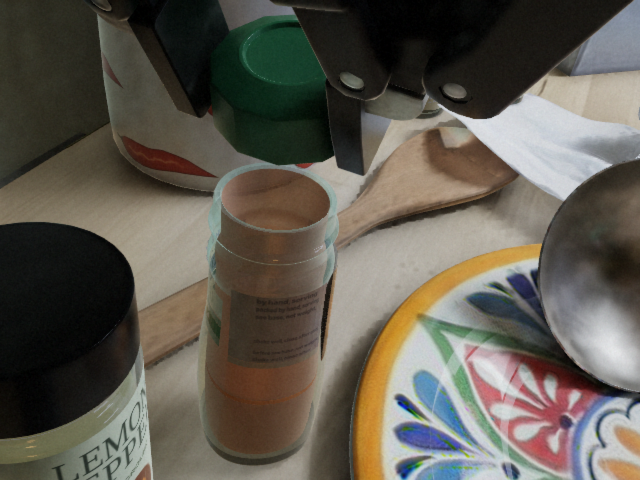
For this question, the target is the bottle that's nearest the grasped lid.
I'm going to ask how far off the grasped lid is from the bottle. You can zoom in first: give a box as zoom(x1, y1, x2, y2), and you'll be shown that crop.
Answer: zoom(120, 0, 420, 300)
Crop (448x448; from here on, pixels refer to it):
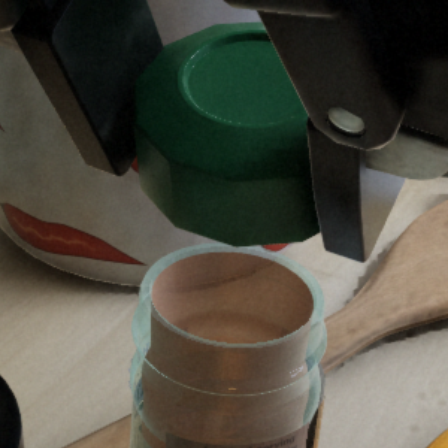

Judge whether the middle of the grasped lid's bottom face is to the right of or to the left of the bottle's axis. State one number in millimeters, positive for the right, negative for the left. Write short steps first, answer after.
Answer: Bottom at (257, 160), bottle at (233, 291)
Gap along the axis ≈ 26.5 mm
Pushed straight on, it lands at (245, 286)
Its miss has a component of 10.9 px to the right
Scale that way ≈ 5.32 px/mm
Offset = 10.9 / 5.32 = 2.0 mm
=> 2.0

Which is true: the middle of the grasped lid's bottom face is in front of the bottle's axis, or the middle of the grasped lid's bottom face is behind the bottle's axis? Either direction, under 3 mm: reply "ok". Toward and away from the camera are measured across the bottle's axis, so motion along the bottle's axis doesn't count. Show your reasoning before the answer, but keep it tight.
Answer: Bottom at (257, 160), bottle at (233, 291)
Gap along the axis ≈ 26.5 mm
Pushed straight on, it lands at (245, 286)
Its miss has a component of 5.9 px away from the viewer
Scale that way ≈ 3.03 px/mm
Offset = 5.9 / 3.03 = 1.9 mm
=> ok

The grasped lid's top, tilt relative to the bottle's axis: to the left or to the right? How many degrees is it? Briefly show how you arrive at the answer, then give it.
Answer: Bottom at (257, 160)
10 mm back along its center line: (256, 114)
If it were straight, that would be at (262, 106)
The difference has a component of 5.8 px to the left
At about 6.08 px/mm, that's 5.8 / 6.08 = 1.0 mm
Its top leans asin(1.0 / 10) = 6° that way, so its bottom points to the right
=> Left, 6°

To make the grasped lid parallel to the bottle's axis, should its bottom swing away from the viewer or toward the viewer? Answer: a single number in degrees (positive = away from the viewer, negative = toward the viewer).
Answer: -15
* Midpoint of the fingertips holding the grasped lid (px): (249, 169)
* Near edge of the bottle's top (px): (227, 349)
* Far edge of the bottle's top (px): (238, 242)
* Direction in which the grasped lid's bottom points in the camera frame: [-0.01, 0.59, 0.80]
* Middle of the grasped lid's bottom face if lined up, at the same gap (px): (245, 164)
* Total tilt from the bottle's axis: 16°
